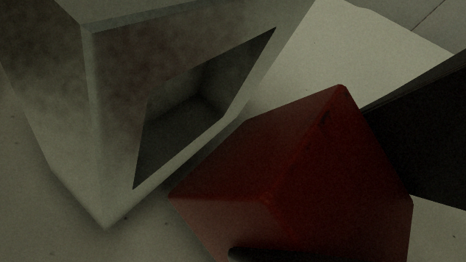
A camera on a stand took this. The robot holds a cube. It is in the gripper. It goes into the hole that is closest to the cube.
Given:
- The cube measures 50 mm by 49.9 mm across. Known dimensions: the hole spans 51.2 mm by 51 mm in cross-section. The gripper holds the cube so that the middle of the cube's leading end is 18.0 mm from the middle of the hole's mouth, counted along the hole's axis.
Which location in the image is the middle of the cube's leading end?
[250, 140]
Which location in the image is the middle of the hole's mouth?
[203, 109]
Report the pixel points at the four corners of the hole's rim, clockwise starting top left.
[149, 89], [277, 25], [223, 116], [132, 190]
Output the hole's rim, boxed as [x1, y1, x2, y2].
[132, 25, 277, 190]
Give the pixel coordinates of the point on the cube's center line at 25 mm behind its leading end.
[290, 198]
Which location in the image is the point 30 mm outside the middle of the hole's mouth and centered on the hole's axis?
[273, 173]
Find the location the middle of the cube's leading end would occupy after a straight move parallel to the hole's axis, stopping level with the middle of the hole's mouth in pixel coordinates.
[210, 105]
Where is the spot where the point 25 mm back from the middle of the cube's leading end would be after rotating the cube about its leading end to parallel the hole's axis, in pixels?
[310, 194]
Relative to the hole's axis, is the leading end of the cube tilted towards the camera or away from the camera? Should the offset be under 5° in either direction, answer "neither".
Towards
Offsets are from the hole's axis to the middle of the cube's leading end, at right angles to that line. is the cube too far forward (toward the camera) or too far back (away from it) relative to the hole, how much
too far back, 2.9 mm
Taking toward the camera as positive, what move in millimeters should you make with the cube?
2.9 mm
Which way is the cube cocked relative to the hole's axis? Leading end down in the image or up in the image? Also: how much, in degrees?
12.8° up
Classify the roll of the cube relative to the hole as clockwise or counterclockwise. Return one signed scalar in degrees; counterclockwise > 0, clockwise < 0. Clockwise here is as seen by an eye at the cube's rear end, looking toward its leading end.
3.8
